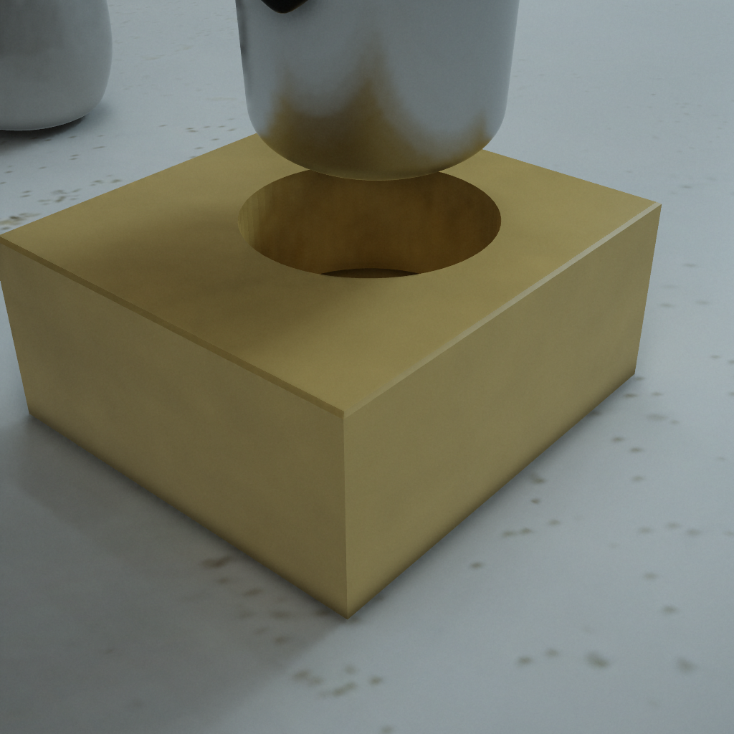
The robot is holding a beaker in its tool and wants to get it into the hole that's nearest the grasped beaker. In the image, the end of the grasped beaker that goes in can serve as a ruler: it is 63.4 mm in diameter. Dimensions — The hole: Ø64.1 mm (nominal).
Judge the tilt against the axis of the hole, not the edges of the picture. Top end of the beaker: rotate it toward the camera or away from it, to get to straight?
Away
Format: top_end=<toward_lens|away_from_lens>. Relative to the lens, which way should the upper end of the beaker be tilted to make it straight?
top_end=away_from_lens
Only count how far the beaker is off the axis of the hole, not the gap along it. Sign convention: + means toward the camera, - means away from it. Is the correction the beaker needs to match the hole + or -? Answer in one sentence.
The correction is +.
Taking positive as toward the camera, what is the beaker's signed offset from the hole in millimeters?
-13 mm
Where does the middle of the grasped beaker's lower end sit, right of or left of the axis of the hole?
right
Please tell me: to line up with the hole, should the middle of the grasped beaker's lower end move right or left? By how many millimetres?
2 mm left
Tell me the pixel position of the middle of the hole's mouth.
(369, 214)
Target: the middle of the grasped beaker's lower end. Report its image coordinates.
(376, 113)
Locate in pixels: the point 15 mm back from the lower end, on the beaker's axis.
(376, 57)
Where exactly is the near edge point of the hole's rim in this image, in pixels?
(369, 278)
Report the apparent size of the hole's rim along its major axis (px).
263
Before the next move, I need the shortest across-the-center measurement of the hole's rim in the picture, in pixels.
115
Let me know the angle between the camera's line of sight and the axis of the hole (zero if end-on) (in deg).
65
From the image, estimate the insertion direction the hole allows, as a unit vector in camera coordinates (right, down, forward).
[0.00, 0.83, 0.55]
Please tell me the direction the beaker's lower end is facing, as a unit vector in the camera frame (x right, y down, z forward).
[0.00, 0.71, 0.70]
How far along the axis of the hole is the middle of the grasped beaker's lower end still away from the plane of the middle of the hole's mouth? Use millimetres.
21 mm
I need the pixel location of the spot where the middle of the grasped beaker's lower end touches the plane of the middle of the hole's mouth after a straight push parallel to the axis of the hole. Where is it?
(376, 192)
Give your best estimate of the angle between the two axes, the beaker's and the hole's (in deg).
11
